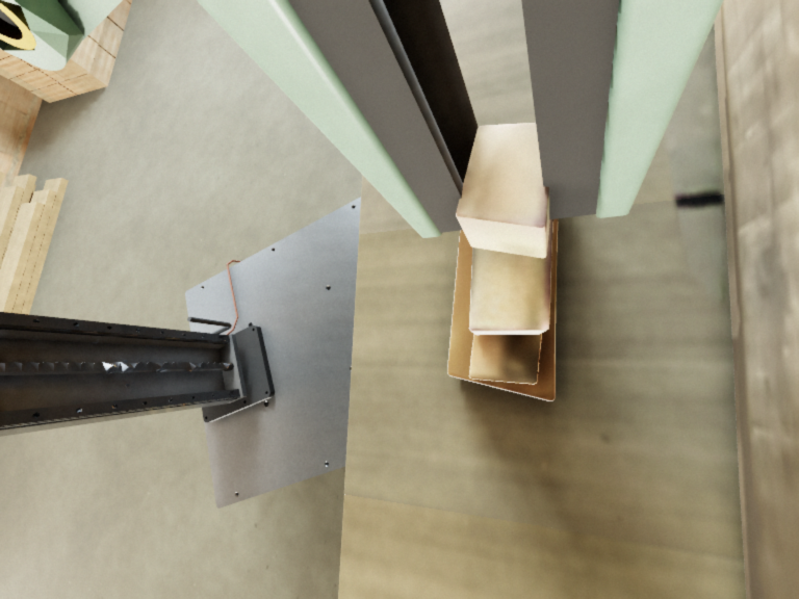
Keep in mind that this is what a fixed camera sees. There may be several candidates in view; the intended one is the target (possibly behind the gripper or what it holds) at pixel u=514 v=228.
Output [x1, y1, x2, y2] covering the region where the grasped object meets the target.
[360, 70, 720, 430]
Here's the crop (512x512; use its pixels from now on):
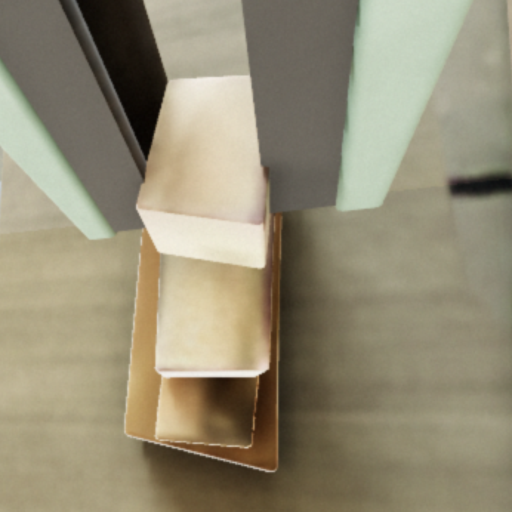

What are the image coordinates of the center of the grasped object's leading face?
(221, 200)

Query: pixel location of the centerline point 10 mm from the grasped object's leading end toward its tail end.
(208, 155)

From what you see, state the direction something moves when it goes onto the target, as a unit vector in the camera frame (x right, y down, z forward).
[0.31, 0.19, 0.93]

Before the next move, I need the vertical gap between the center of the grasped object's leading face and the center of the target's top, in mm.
8.7

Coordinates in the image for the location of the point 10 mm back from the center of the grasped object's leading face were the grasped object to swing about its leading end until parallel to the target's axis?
(223, 162)

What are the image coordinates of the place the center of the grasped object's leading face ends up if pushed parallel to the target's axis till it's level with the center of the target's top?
(219, 225)

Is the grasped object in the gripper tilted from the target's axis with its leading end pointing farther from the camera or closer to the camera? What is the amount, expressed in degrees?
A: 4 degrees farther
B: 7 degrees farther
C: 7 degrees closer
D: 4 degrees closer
C

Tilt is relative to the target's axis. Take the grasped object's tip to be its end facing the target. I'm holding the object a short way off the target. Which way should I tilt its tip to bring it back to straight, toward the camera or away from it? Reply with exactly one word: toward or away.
away

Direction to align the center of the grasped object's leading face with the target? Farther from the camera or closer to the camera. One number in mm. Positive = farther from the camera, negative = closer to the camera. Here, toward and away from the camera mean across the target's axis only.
-0.1

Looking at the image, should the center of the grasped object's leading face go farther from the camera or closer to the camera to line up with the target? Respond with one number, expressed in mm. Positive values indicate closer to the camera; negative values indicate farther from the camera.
+0.1

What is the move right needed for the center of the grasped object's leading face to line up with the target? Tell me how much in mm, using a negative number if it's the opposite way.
+0.1

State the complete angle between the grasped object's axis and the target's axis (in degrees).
13
